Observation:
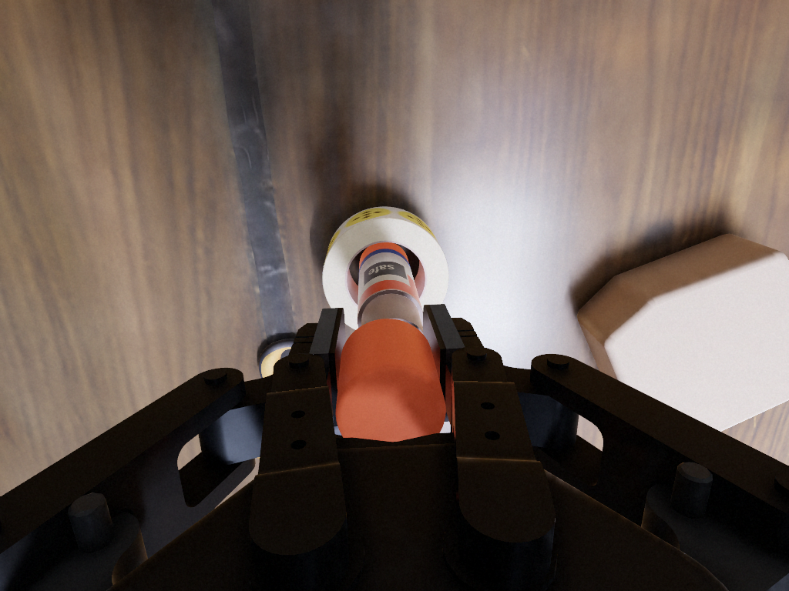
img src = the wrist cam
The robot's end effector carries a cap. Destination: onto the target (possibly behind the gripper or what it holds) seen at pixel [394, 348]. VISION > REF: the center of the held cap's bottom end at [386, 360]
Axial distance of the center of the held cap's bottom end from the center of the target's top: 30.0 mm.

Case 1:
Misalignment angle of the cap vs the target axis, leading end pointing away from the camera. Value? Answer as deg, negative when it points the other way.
2
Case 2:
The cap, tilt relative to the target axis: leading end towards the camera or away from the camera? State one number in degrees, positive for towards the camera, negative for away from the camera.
-2
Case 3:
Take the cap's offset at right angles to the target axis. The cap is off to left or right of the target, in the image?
Left
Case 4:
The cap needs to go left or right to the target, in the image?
Right
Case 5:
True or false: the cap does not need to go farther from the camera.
False
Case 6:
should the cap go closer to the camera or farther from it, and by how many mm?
farther from the camera, 12.1 mm
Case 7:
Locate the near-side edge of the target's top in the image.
[391, 318]
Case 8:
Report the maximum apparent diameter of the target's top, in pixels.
66
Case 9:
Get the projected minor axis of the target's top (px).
58
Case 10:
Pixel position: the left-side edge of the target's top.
[361, 351]
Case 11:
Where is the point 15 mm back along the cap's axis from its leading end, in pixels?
[388, 386]
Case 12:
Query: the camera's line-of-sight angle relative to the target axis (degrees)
28
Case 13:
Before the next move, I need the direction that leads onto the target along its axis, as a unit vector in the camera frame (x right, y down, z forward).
[-0.06, -0.37, 0.93]
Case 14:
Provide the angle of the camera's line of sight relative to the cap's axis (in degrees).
27
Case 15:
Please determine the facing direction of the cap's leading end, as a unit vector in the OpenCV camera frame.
[-0.05, -0.34, 0.94]
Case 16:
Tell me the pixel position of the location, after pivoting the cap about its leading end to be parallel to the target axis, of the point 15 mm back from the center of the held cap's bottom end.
[389, 388]
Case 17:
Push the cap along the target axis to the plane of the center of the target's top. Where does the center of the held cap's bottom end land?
[383, 318]
